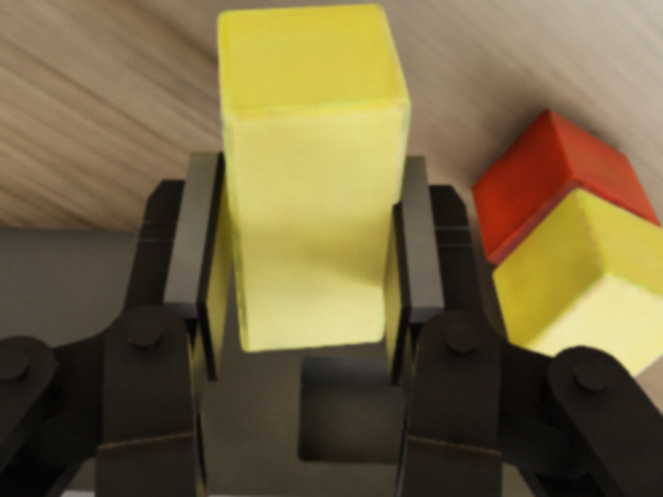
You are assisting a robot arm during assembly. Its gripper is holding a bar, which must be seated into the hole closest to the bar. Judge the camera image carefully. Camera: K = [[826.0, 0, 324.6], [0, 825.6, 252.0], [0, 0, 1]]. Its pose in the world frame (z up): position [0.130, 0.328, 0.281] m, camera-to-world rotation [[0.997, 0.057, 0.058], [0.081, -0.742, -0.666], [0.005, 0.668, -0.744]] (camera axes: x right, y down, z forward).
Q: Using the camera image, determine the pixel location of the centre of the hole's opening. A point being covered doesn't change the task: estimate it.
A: [364, 407]

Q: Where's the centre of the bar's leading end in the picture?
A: [306, 295]

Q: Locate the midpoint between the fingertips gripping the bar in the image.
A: [307, 211]

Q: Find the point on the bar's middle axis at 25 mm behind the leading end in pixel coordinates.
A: [307, 213]

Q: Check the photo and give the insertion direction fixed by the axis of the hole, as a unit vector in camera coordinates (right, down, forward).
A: [-0.05, 0.74, 0.67]

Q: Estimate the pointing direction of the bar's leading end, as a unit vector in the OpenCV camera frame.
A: [-0.02, 0.68, 0.73]

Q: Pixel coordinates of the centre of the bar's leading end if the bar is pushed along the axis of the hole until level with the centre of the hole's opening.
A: [302, 376]

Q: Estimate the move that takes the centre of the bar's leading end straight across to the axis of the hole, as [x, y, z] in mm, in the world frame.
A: [14.6, 0.4, 8.7]

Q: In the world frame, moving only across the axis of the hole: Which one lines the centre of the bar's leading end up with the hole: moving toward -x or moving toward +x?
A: +x

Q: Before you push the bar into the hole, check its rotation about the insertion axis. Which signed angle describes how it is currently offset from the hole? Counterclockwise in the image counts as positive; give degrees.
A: +7.0°

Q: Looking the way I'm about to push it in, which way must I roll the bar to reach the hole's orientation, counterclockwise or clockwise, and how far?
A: Clockwise, 7.0°.

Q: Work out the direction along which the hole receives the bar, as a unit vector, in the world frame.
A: [0.03, -1.00, 0.00]

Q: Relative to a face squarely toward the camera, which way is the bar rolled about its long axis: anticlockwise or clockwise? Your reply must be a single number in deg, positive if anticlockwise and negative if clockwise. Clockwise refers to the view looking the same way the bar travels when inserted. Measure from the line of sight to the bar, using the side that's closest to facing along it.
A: 6.2

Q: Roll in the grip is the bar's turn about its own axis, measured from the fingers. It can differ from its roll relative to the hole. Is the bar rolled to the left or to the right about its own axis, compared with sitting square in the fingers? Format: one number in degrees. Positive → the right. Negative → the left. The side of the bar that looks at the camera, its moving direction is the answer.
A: 6.9

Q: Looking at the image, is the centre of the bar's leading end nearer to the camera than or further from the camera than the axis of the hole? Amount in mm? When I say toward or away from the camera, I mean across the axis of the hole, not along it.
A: 7 mm further

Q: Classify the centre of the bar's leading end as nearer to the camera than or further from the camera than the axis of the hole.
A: Further

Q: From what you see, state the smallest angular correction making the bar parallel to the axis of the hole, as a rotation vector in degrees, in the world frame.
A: [-5, 0, -2]

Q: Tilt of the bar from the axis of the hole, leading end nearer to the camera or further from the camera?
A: Further

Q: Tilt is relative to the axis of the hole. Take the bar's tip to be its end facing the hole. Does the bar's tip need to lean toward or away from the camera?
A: It needs to lean toward the camera.

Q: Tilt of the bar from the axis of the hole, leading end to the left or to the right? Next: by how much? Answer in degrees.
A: 1.4° right
